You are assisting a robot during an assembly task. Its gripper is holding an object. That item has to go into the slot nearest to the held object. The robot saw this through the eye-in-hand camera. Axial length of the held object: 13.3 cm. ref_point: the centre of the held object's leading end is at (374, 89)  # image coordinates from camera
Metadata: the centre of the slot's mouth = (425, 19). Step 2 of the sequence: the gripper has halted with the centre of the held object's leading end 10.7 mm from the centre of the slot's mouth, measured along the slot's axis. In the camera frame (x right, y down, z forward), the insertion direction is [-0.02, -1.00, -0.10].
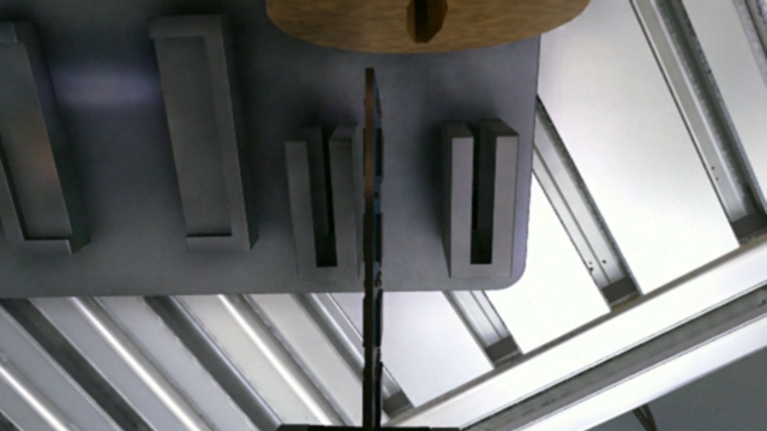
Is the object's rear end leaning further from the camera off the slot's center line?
no
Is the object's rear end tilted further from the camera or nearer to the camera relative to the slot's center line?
nearer
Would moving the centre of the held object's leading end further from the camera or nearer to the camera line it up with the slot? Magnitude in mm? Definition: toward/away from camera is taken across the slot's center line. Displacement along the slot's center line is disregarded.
6 mm nearer
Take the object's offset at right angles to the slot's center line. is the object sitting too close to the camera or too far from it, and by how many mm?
too far from the camera, 6 mm
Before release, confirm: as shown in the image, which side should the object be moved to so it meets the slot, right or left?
Right
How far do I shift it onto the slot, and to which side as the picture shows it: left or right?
9 mm to the right
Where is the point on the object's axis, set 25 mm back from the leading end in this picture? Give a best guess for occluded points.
(373, 224)
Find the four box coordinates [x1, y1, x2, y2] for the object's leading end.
[365, 67, 381, 104]
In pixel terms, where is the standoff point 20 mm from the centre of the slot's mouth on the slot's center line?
(426, 137)
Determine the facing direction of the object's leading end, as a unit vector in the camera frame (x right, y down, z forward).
[0.01, -1.00, -0.03]
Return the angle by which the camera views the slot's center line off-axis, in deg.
75
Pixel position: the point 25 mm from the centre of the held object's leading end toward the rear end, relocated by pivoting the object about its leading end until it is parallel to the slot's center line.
(377, 223)
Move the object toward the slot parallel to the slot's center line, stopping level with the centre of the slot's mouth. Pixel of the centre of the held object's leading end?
(373, 29)
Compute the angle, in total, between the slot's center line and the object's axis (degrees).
4
